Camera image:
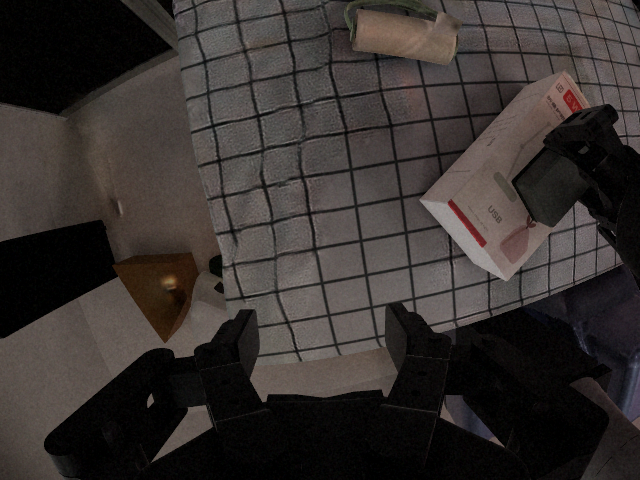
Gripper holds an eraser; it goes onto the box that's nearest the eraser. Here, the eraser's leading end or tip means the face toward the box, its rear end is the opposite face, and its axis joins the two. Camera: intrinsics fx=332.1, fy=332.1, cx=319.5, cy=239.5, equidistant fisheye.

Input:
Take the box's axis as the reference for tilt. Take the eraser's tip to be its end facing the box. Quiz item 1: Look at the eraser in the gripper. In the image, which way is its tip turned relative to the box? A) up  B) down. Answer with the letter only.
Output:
A
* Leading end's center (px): x=557, y=163
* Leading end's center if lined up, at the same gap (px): x=551, y=168
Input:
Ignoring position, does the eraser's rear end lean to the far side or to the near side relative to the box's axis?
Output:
Far side
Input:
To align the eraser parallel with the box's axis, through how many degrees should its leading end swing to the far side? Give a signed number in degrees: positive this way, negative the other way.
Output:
2
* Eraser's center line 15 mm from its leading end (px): x=567, y=165
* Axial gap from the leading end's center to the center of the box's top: 7.7 mm
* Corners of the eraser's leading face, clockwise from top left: x=576, y=110, x=594, y=150, x=532, y=221, x=510, y=181
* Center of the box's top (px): x=546, y=168
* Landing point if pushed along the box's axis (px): x=552, y=164
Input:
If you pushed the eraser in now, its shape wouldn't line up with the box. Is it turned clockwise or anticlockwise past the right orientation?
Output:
It's turned clockwise past it.
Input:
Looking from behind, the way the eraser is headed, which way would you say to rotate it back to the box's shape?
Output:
Counterclockwise.
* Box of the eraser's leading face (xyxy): [510, 110, 594, 221]
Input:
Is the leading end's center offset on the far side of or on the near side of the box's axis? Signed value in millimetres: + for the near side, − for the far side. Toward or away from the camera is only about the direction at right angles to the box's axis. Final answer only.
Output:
-8.5
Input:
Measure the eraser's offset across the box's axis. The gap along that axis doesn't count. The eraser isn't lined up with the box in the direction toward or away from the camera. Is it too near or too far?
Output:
Too far
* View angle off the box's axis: 40 degrees
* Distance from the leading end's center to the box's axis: 9.6 mm
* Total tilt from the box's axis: 8 degrees
